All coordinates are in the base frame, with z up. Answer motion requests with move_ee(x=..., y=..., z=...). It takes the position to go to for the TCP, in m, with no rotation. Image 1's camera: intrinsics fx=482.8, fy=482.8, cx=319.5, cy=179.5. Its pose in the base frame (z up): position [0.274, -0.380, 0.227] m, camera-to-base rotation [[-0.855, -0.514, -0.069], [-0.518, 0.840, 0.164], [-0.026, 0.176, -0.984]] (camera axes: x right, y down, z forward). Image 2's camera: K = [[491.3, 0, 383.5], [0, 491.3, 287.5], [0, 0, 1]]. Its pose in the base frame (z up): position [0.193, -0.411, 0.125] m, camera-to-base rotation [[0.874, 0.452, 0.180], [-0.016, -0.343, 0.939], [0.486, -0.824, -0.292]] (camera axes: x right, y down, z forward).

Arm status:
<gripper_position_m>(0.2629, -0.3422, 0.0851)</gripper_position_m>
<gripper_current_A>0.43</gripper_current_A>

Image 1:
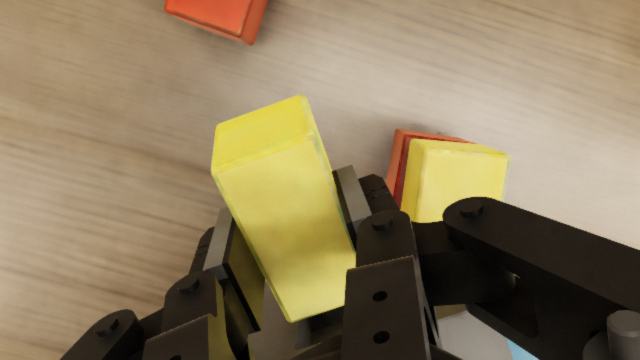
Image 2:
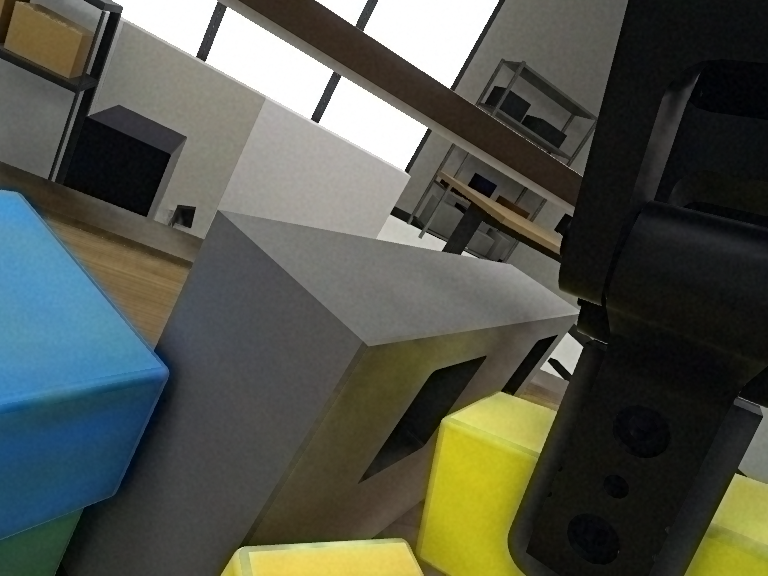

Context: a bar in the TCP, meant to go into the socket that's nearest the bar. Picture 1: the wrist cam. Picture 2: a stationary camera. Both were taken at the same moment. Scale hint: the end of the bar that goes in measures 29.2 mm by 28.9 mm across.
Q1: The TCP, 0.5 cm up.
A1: move_ee(x=0.2629, y=-0.3422, z=0.0901)
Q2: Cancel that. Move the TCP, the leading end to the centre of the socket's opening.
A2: move_ee(x=0.2534, y=-0.3361, z=0.0894)
